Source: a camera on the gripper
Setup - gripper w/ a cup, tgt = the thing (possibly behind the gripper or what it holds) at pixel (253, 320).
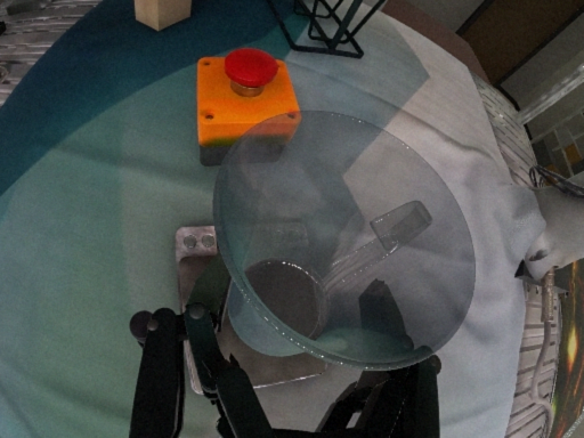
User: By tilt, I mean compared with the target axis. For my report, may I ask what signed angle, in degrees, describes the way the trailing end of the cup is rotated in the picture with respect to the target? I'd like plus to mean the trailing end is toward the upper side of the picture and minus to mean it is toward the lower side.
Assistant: +13°

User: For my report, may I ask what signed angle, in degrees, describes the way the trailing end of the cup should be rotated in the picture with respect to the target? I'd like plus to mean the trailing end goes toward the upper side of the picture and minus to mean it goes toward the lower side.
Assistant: -13°

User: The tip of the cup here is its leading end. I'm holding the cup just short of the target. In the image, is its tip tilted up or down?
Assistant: Down

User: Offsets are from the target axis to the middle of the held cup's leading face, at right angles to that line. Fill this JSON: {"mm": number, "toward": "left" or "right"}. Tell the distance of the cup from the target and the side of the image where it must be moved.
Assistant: {"mm": 16, "toward": "left"}

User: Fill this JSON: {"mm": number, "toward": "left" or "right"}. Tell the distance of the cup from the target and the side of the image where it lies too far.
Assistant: {"mm": 16, "toward": "right"}

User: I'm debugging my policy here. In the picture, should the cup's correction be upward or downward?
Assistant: Downward

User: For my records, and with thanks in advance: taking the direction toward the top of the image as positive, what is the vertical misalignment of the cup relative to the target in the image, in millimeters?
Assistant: +11 mm

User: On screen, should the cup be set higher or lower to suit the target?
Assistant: lower
